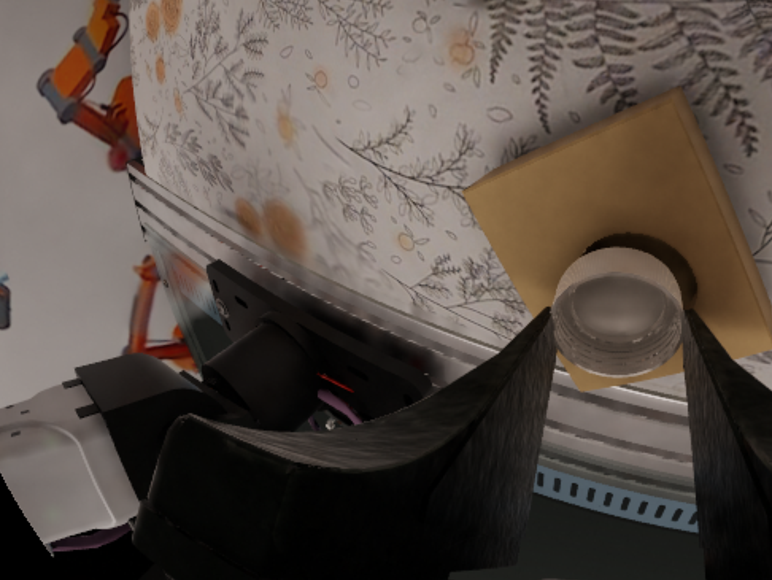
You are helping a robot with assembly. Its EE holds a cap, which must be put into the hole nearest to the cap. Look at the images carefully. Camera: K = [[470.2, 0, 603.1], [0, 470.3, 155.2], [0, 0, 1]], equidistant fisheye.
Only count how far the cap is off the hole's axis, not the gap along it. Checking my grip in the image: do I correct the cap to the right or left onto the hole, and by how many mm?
Right, 3.7 mm

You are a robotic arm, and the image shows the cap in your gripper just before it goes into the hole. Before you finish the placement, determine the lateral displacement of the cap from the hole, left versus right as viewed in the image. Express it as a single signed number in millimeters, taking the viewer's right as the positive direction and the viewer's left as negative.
-3.7 mm

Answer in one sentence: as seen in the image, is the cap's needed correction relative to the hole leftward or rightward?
Its needed correction is rightward.

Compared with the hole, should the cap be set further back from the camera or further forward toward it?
Further forward

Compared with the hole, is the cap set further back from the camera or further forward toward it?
Further back

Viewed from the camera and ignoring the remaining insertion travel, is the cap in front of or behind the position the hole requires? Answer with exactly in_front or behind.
behind

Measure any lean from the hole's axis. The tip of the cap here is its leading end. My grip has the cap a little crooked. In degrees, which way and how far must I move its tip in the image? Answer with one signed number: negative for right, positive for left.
-11°
